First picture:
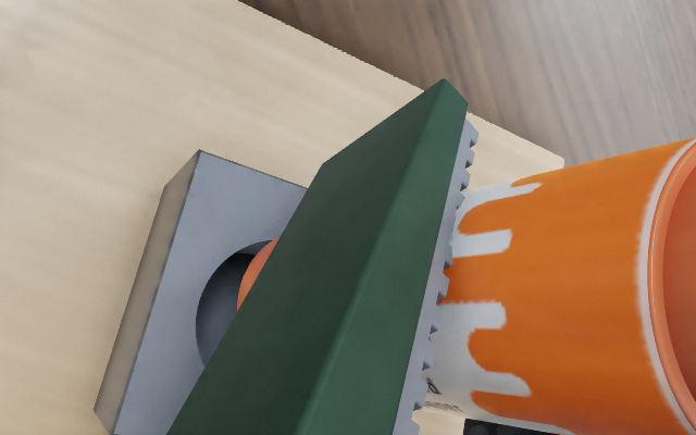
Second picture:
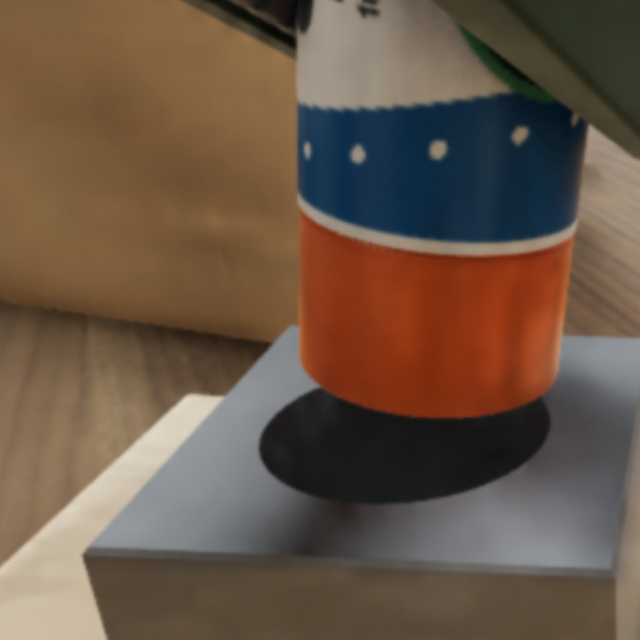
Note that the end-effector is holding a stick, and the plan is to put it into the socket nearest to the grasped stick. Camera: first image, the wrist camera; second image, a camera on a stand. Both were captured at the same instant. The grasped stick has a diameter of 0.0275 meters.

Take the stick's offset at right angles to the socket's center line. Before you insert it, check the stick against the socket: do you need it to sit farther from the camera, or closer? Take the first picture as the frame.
Closer
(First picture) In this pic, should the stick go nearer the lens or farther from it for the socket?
Nearer
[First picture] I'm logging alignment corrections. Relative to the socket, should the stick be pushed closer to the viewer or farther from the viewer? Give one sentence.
It should be pushed closer to the viewer.
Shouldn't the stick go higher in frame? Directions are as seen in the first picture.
No
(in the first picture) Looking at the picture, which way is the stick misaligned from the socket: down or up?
Up
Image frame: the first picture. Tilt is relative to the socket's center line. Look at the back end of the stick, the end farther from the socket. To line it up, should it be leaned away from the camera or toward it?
Toward it
